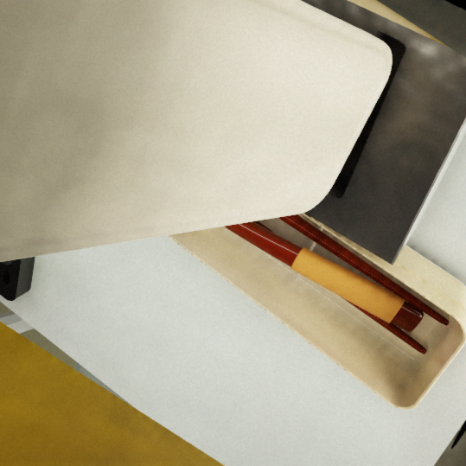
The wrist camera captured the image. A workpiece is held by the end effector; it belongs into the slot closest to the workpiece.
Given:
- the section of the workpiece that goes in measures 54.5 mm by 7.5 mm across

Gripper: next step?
Swing the workpiece's rear end 7° right and 17° toward the bottom of the picture, pivoting on its leading end. Move the workpiece 1.7 mm left. Then guide it straight in.
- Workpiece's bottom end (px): (351, 129)
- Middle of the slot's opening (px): (358, 120)
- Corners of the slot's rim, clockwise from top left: (377, 30), (408, 44), (341, 200), (315, 186)
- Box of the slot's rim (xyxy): [315, 30, 408, 200]
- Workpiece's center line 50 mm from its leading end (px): (245, 118)
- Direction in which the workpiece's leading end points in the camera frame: [0.52, 0.04, 0.85]
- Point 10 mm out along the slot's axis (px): (346, 128)
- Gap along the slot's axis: 9.9 mm
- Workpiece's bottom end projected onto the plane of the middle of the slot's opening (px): (363, 121)
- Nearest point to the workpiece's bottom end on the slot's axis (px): (346, 128)
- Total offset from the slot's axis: 1.7 mm
